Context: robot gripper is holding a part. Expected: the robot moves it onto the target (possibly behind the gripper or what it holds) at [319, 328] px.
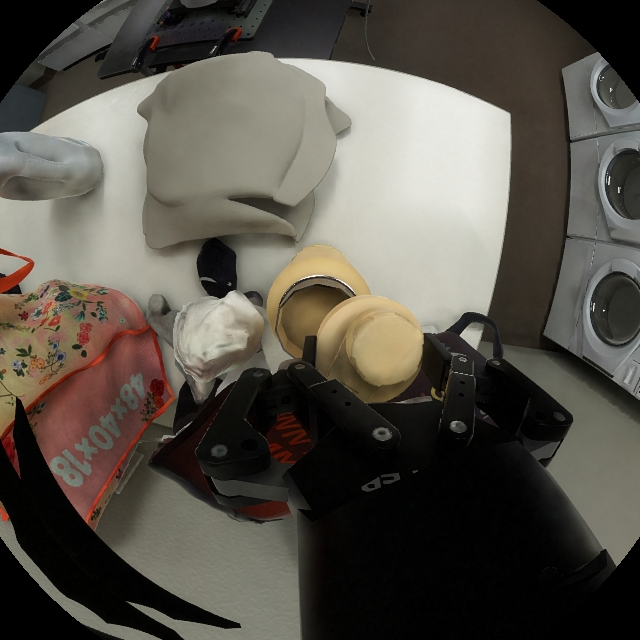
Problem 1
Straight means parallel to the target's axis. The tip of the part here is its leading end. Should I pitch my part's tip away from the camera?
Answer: No.
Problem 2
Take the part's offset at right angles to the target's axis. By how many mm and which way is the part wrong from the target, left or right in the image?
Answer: 29.2 mm right
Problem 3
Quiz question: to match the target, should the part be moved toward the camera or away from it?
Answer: Toward it
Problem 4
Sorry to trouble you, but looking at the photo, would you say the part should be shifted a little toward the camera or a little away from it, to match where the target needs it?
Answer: toward
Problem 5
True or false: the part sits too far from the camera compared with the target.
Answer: True
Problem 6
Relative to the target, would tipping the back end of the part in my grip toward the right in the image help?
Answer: No
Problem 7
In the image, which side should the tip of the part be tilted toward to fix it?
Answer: Right
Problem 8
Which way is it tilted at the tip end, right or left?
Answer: left
